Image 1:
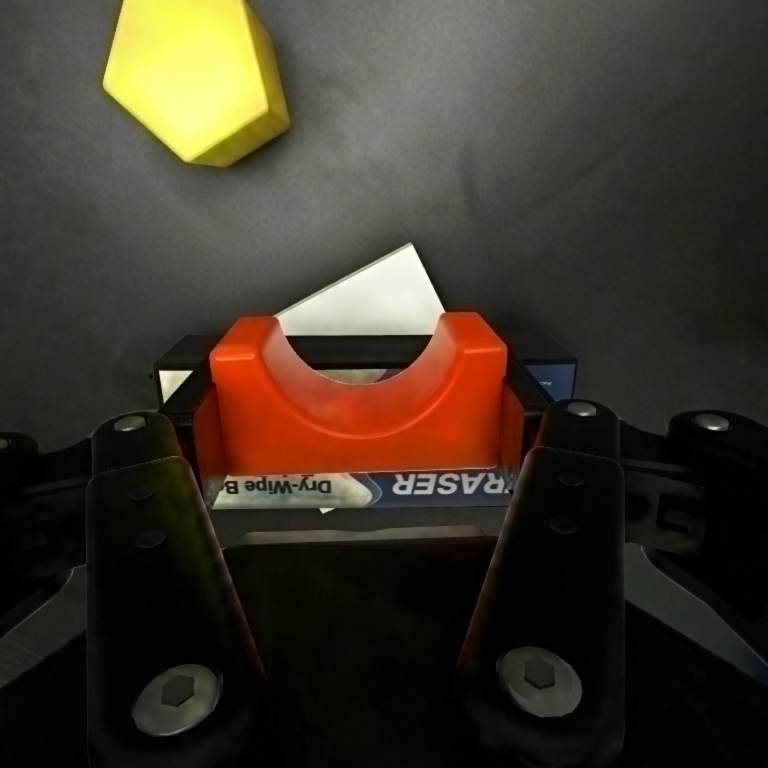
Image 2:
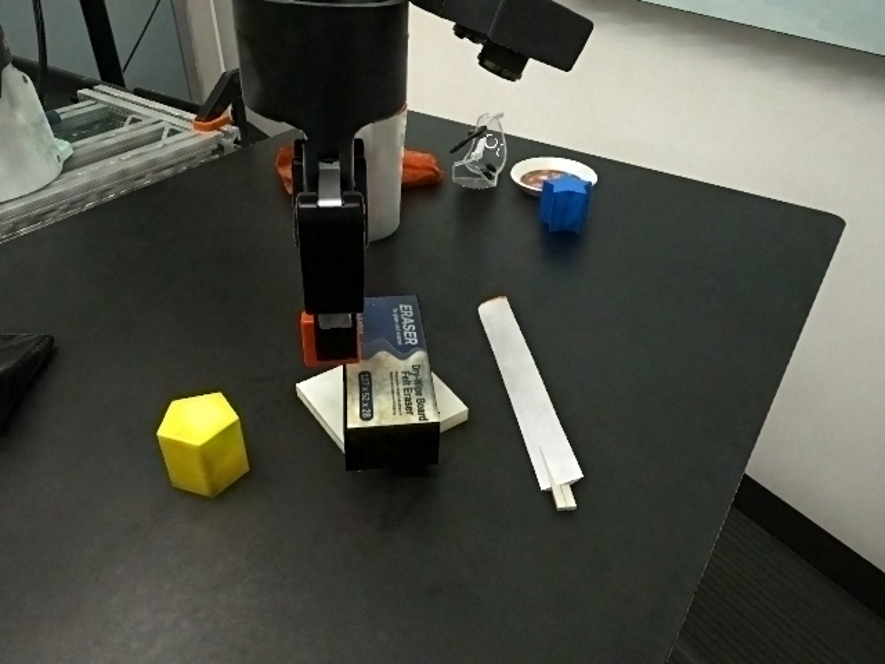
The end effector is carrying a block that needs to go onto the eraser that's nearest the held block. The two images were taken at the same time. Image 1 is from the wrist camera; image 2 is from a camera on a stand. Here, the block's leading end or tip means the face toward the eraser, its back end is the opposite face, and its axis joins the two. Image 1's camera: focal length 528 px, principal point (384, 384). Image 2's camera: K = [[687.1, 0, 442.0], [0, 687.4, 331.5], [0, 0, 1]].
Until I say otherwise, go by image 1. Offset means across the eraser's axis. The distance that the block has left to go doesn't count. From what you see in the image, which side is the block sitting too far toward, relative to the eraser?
The left

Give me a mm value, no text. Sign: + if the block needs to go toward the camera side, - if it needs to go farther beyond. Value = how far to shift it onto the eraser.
-30

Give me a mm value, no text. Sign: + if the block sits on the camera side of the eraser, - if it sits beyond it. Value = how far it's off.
30
